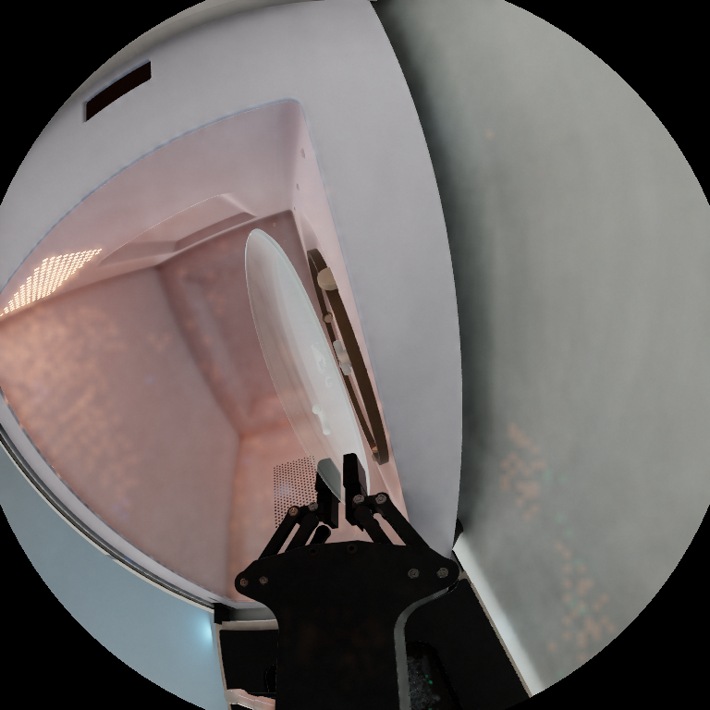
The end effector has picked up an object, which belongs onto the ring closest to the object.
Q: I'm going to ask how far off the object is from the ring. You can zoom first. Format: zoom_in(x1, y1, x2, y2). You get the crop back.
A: zoom_in(170, 160, 600, 590)
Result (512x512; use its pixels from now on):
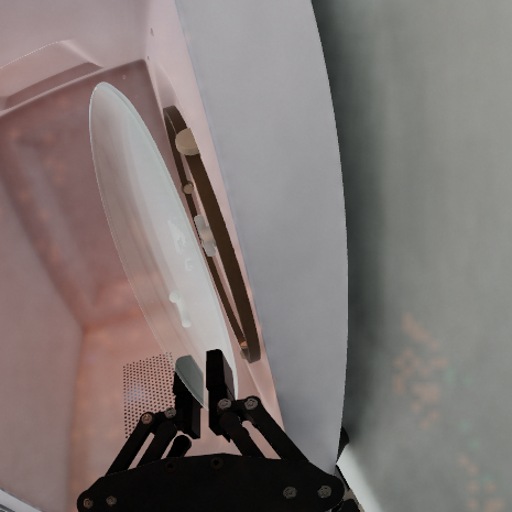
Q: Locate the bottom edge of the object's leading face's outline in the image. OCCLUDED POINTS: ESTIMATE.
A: [238, 372]
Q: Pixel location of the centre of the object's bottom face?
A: [186, 242]
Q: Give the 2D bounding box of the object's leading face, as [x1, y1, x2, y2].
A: [122, 98, 239, 389]
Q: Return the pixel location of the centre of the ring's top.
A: [202, 237]
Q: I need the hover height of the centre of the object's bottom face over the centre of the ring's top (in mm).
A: 12.0 mm
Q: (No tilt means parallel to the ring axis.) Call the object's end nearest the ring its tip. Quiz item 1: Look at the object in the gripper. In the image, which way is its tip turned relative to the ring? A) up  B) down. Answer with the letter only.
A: A
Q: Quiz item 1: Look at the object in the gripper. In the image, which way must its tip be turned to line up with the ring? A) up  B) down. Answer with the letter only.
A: B
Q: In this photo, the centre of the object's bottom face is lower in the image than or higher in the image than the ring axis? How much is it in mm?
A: higher, 0.2 mm
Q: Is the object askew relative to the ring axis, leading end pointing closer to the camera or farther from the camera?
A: closer
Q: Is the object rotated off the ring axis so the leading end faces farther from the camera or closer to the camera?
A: closer
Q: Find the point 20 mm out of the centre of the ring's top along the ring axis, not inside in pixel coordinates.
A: [175, 246]
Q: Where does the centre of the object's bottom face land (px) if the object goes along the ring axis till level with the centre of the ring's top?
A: [202, 236]
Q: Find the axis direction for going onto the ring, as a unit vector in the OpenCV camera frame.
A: [0.94, -0.32, 0.10]
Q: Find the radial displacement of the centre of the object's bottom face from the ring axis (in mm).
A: 7.3 mm
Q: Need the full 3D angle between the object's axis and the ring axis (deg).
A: 6°
